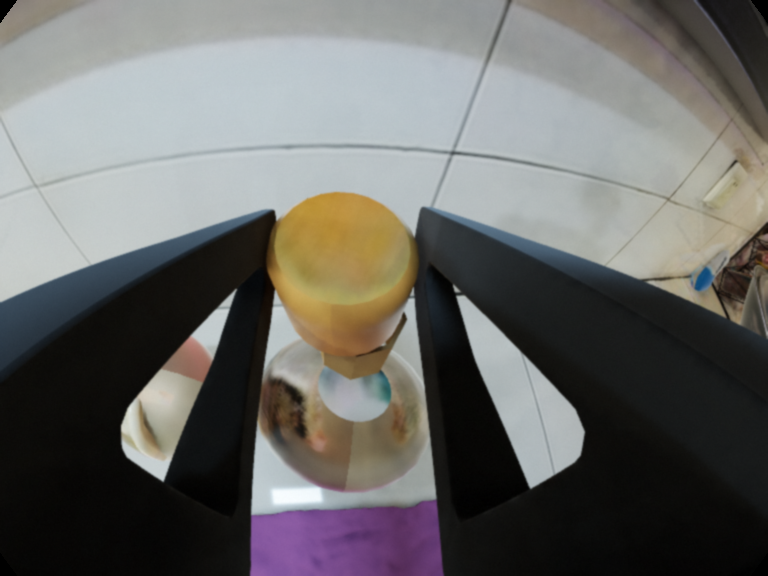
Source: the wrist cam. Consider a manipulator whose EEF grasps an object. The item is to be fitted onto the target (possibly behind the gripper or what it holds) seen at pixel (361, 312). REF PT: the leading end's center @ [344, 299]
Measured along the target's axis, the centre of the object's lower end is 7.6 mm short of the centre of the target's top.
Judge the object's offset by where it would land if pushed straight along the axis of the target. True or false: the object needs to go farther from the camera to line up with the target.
True
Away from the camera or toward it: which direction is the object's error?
Toward the camera.
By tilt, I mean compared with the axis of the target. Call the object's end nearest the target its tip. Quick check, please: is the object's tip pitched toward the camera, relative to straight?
No
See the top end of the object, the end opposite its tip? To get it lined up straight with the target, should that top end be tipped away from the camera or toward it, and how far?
Away from the camera, 5 degrees.
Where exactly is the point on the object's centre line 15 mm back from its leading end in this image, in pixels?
[346, 273]
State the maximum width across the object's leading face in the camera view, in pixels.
117
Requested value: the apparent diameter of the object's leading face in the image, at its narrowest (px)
106
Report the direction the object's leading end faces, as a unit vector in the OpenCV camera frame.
[-0.15, 0.44, 0.88]
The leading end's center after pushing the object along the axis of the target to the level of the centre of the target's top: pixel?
[342, 311]
